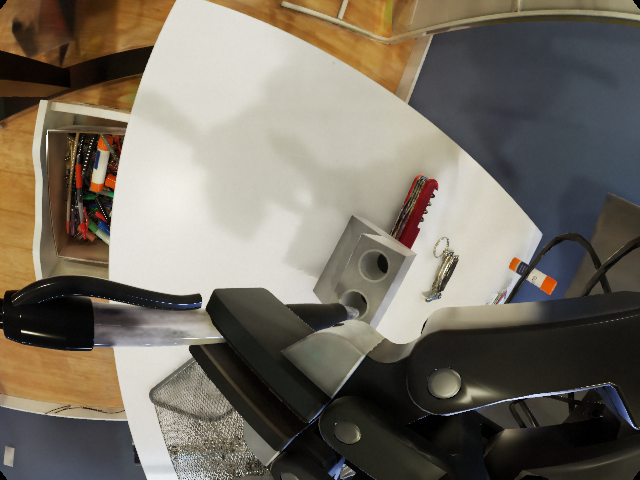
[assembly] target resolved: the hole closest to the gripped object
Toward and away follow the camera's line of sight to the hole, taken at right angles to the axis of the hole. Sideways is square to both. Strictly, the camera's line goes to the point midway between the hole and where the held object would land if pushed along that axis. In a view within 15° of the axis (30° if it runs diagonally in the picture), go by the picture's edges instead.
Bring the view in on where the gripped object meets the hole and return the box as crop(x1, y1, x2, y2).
crop(290, 280, 390, 380)
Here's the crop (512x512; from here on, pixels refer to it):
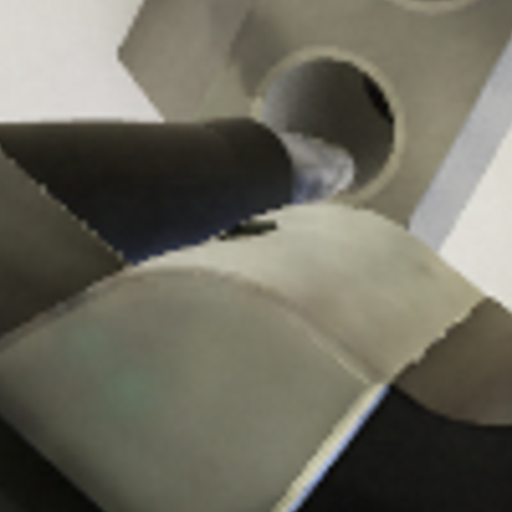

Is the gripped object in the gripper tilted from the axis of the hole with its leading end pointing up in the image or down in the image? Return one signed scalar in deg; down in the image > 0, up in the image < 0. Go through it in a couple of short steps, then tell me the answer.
Leading end at (335, 168)
30 mm back along its center line: (175, 187)
If it were straight, that would be at (209, 248)
The difference has a component of 69.8 px up in the image
At about 12.18 px/mm, that's 69.8 / 12.18 = 5.7 mm
Its tail end leans asin(5.7 / 30) = 11° that way, so its leading end points down in the image
Final answer: +11
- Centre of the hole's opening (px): (326, 128)
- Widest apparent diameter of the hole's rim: 142 px
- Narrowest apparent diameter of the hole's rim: 131 px
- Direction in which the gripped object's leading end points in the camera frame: [0.55, 0.18, 0.82]
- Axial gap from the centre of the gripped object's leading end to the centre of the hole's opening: 0.6 mm
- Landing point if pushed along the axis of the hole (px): (337, 166)
